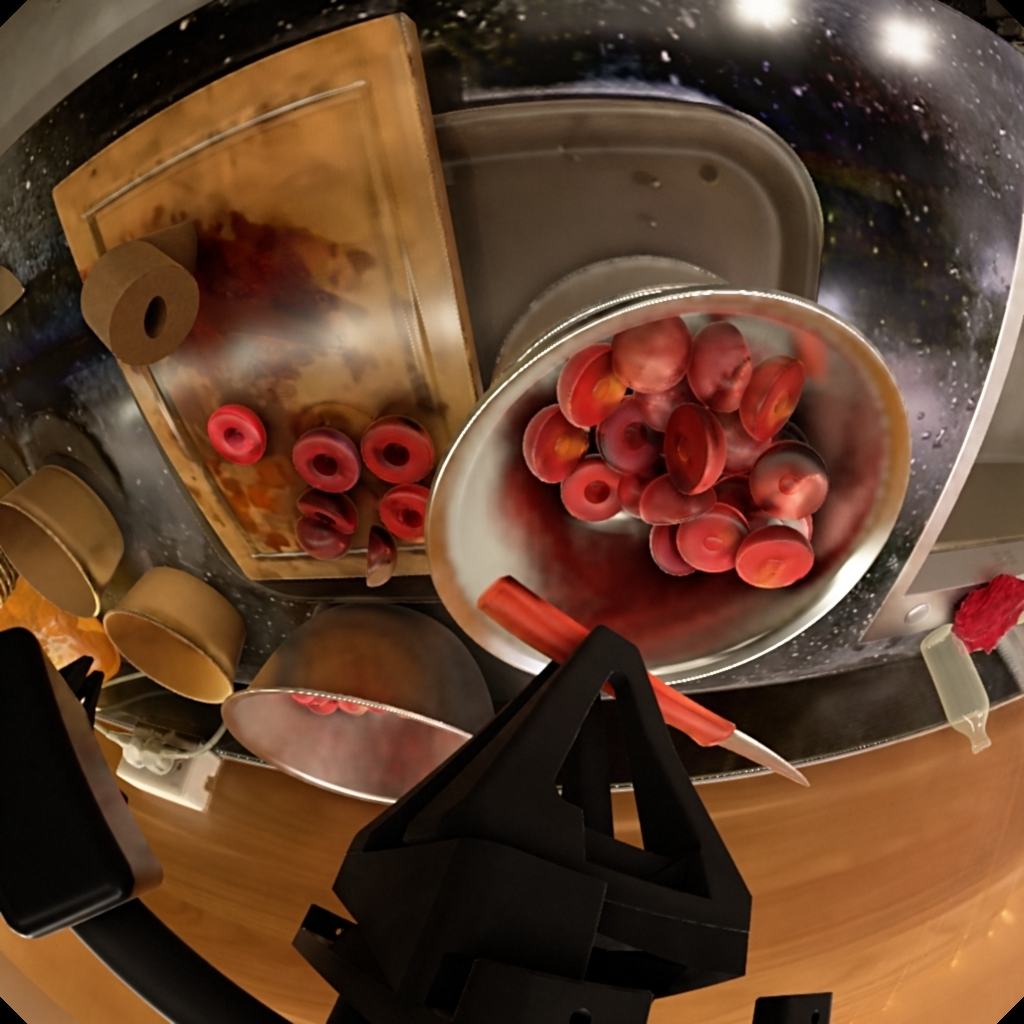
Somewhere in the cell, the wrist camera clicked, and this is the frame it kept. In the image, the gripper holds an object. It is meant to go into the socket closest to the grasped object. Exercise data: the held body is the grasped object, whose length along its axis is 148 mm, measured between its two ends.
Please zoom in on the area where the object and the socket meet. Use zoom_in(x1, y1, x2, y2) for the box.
zoom_in(80, 170, 650, 740)
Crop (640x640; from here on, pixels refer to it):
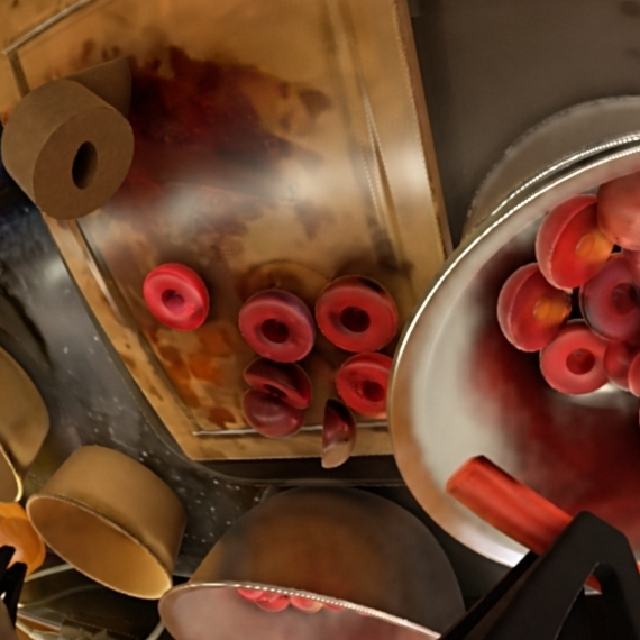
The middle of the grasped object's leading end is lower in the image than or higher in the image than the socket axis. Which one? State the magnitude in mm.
Lower, 0.1 mm
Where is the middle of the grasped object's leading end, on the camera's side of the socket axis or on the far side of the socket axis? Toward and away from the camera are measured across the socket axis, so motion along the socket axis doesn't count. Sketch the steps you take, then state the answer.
Leading end at (456, 471), socket at (85, 165)
Gap along the axis ≈ 148.0 mm
Pushed straight in, it lands at (95, 175)
Its miss has a component of 14.3 px away from the camera
Scale that way ≈ 2.16 px/mm
Offset = 14.3 / 2.16 = 6.6 mm
=> Far side
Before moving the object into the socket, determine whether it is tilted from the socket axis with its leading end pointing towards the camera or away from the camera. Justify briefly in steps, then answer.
Leading end at (456, 471)
20 mm back along its center line: (524, 516)
If it were straight, that would be at (525, 521)
The difference has a component of 2.0 px away from the camera
At about 0.6 px/mm, that's 2.0 / 0.6 = 3.3 mm
Its back end leans asin(3.3 / 20) = 9° that way, so its leading end points towards the camera
=> Towards
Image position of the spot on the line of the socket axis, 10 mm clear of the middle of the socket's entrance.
(98, 178)
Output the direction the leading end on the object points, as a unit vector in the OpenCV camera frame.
[-0.81, -0.58, -0.11]
